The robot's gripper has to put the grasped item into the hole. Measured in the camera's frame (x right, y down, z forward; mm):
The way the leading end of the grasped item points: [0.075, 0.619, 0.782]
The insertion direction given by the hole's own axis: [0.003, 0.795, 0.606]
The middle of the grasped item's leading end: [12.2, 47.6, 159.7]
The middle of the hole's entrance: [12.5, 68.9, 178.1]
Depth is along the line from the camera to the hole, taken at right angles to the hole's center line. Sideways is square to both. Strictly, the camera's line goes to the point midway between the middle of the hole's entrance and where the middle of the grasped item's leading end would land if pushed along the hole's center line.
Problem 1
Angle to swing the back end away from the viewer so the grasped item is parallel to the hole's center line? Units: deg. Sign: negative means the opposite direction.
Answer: 14.7
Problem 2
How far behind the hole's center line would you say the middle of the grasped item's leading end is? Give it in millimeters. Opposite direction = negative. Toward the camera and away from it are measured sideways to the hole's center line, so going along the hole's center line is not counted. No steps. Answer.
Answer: -1.7
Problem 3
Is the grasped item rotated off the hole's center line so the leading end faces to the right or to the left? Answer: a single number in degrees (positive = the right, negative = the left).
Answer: 2.4
